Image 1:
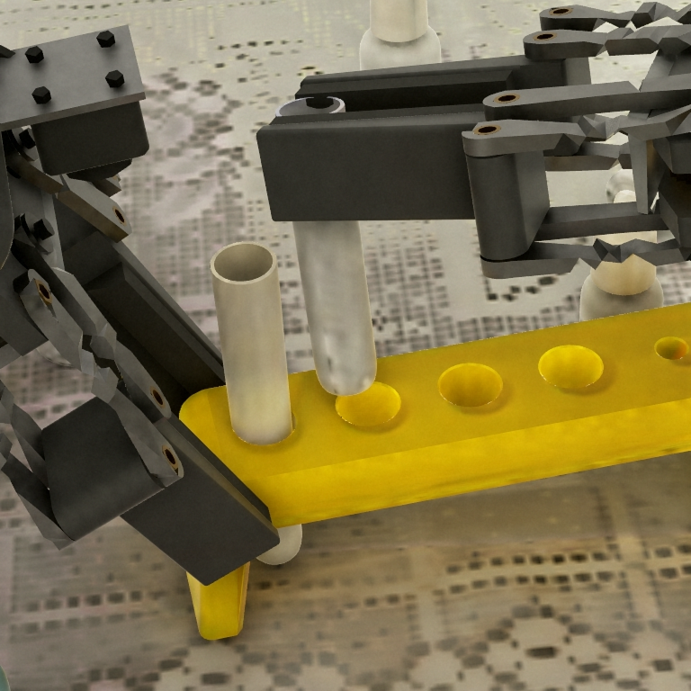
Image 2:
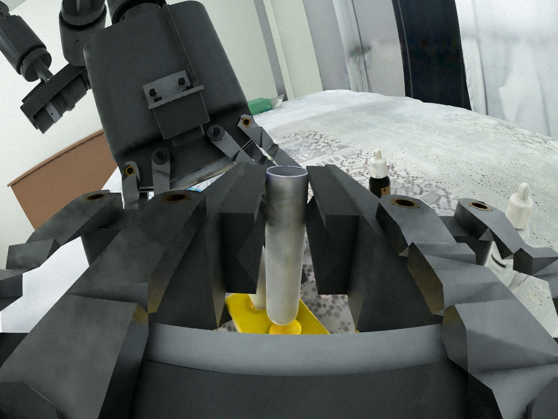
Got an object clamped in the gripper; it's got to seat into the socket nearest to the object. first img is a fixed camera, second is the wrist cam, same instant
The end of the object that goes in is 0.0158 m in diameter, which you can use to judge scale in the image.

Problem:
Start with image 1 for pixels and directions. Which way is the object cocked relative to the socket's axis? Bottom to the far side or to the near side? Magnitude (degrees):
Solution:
16° to the near side
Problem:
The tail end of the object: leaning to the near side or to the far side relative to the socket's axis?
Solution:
far side
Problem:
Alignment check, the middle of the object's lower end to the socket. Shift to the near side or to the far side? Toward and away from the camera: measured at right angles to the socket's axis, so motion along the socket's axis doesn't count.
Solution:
near side
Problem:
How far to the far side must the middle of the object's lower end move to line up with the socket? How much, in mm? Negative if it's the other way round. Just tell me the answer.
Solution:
-0.9
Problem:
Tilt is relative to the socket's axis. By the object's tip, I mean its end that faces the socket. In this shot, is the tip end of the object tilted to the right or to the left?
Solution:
It's tilted to the right.
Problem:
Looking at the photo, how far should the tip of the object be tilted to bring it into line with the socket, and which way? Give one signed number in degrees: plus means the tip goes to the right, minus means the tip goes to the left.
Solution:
-4°
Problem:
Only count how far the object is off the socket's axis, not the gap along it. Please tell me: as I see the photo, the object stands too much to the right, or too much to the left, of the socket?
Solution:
Too much to the left
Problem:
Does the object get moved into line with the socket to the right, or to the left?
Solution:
right
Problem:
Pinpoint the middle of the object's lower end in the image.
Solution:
(349, 387)
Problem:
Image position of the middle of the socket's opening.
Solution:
(368, 403)
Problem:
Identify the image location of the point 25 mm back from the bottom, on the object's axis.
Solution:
(336, 299)
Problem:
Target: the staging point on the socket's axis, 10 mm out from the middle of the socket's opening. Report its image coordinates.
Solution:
(366, 374)
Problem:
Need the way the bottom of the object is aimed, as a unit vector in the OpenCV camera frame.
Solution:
[0.13, 0.90, 0.42]
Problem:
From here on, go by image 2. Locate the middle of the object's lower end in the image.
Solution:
(281, 317)
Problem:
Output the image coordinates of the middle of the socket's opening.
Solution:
(285, 330)
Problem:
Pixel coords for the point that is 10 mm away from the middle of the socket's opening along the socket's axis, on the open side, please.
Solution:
(280, 319)
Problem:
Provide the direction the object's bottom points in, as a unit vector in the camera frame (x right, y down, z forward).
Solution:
[-0.02, 0.92, 0.39]
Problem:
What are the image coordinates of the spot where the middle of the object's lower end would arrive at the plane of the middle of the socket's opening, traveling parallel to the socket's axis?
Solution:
(284, 323)
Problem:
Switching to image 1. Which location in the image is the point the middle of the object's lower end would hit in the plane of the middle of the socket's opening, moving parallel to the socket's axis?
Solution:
(350, 402)
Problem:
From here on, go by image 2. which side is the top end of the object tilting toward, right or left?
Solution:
right
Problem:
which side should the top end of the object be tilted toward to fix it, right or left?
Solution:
left
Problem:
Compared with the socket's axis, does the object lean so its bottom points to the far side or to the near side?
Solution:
near side
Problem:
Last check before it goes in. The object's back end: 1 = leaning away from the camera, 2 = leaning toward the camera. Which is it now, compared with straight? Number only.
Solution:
1
